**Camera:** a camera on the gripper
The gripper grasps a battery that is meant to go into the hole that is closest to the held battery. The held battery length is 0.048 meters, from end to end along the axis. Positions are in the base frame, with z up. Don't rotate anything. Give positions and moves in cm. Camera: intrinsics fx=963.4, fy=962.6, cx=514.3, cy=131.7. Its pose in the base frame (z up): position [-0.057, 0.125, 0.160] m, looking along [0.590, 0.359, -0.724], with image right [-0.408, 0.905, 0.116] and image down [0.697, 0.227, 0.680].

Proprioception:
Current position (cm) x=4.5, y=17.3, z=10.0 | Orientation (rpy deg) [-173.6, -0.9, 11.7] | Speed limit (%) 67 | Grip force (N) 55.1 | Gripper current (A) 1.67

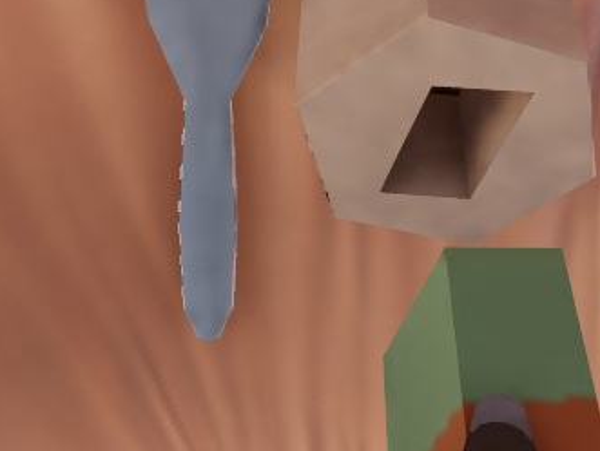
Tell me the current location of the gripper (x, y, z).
x=4.5, y=17.3, z=10.0
